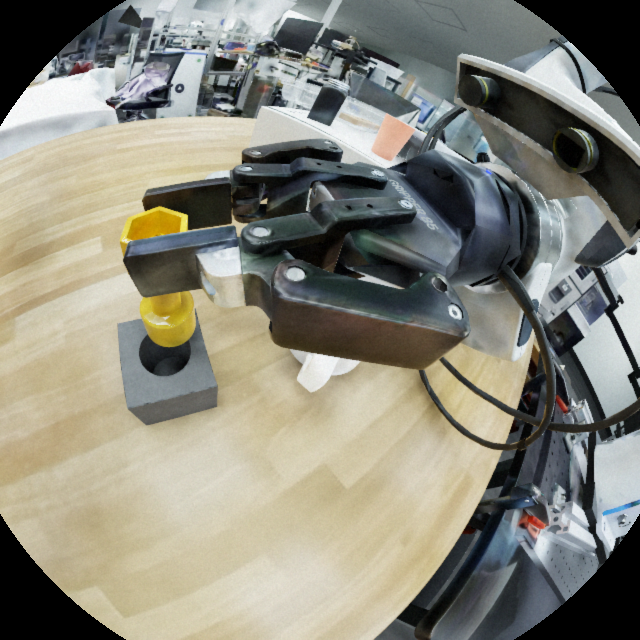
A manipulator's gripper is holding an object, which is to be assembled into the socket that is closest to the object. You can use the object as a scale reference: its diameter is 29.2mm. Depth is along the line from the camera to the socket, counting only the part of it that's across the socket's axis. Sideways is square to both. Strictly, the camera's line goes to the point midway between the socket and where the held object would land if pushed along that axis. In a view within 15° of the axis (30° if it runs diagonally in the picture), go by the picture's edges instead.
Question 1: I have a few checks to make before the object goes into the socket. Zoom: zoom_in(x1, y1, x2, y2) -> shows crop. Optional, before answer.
zoom_in(40, 110, 310, 380)
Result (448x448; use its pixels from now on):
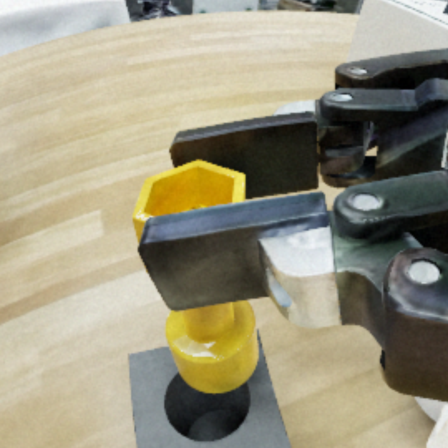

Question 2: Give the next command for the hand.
Shift the object 7.2 mm to the left and 12.5 mm nearer to the camera. Then slide it straight in.

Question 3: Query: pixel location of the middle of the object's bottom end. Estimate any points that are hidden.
(217, 356)

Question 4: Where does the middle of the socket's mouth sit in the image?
(206, 399)

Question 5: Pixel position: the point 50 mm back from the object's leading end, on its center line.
(197, 247)

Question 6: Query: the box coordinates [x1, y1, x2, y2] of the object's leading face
[177, 322, 258, 395]

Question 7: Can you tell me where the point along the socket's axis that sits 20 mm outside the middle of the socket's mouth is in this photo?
(197, 366)

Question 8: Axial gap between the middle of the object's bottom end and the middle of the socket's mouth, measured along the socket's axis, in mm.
3.8 mm

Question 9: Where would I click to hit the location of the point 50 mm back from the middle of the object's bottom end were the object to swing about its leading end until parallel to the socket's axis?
(202, 246)

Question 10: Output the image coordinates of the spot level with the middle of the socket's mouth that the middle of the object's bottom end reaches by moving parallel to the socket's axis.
(218, 362)
